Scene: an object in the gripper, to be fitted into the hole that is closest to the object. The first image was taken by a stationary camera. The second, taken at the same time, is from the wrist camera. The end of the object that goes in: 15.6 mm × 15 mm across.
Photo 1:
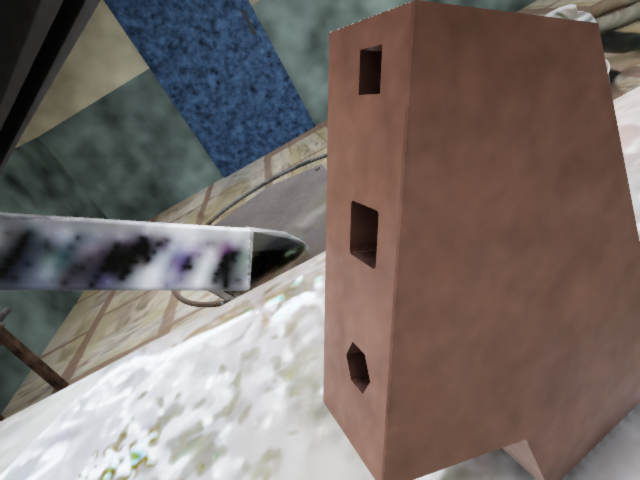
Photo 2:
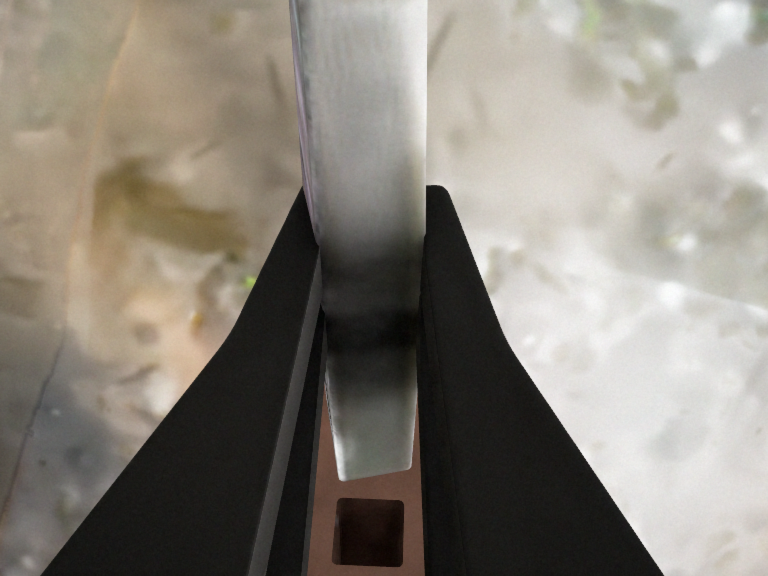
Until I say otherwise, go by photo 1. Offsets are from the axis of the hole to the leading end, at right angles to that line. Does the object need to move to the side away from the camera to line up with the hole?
No

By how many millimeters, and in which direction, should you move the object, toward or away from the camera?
0.9 mm toward the camera

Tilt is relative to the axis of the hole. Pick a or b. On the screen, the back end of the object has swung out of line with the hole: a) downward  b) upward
b

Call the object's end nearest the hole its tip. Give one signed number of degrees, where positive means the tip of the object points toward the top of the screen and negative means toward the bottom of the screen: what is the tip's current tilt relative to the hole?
-8

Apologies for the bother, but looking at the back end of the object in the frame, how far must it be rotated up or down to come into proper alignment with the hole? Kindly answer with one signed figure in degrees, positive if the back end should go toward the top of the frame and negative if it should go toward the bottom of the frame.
-8°

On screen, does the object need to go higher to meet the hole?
Yes

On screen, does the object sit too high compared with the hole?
No

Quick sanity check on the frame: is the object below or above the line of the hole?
Below

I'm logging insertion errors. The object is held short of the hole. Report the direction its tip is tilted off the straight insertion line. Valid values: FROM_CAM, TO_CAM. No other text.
FROM_CAM

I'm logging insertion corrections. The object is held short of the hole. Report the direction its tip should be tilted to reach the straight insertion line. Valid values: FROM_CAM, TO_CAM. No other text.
TO_CAM

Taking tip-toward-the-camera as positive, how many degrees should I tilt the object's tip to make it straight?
3 degrees
